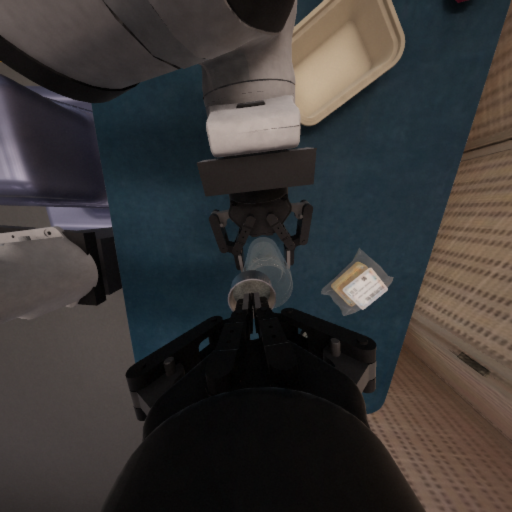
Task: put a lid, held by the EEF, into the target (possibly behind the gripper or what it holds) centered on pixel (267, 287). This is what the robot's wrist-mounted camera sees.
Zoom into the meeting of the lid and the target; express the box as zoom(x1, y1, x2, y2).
zoom(180, 220, 320, 360)
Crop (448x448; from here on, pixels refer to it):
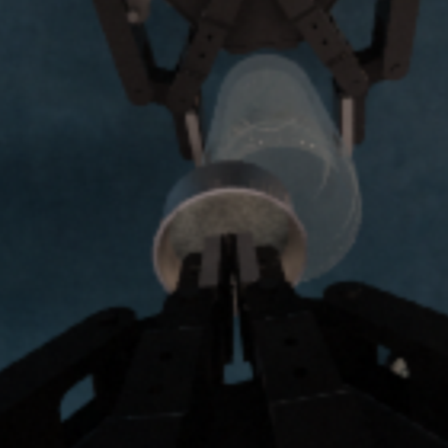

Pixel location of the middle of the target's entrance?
(280, 214)

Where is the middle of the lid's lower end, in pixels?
(228, 218)

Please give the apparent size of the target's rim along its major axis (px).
143 px

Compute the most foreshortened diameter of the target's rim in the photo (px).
130 px

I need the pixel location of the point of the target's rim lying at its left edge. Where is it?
(209, 215)

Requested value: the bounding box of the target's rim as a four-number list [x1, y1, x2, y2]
[209, 147, 351, 277]

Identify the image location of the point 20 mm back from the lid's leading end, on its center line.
(231, 252)

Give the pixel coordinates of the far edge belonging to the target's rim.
(281, 278)

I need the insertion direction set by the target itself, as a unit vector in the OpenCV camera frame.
[0.01, -0.25, 0.97]

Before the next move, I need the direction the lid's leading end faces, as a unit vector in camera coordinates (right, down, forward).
[-0.06, -0.39, 0.92]

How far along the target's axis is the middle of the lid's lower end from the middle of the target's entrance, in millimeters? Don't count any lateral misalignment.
Can't tell exactly at this size: about 0 to 19 mm. A closer look would help.

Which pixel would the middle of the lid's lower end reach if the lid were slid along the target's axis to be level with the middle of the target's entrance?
(229, 208)

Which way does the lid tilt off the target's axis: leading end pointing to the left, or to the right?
left

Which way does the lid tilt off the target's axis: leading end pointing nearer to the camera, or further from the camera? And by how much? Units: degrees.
nearer, 8.5 degrees

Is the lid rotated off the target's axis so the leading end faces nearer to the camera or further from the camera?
nearer

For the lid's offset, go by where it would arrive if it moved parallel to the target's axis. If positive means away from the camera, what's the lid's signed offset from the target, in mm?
-3.0 mm

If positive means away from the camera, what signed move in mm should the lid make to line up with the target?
+3.0 mm
